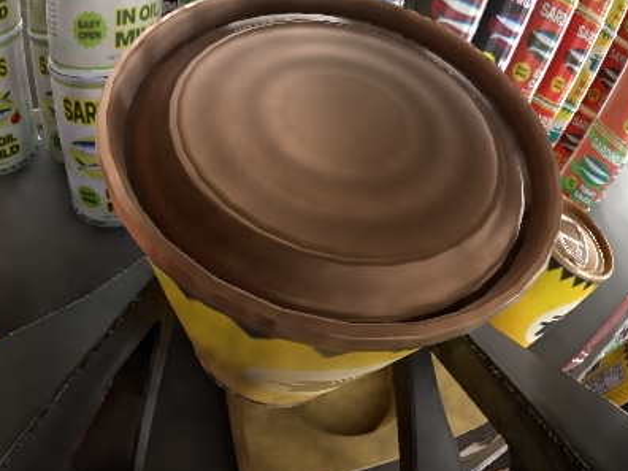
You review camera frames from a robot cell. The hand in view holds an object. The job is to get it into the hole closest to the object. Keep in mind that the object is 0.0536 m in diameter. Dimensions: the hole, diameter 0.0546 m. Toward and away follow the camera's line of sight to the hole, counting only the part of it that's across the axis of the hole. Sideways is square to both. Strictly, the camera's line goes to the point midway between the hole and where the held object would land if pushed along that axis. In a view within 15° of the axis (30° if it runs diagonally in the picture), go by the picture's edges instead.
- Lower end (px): (278, 320)
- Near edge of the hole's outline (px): (309, 426)
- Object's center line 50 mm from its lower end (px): (303, 245)
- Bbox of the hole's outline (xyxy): [268, 297, 414, 435]
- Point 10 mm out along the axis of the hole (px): (355, 350)
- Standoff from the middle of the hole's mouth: 17.7 mm
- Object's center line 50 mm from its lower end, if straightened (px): (322, 201)
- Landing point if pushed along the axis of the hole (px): (269, 344)
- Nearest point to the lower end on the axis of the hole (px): (363, 340)
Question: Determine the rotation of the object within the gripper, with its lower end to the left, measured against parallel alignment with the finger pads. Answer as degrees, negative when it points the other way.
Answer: 0
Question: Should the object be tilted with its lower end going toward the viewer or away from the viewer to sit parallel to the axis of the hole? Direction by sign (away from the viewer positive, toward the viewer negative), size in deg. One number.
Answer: -14
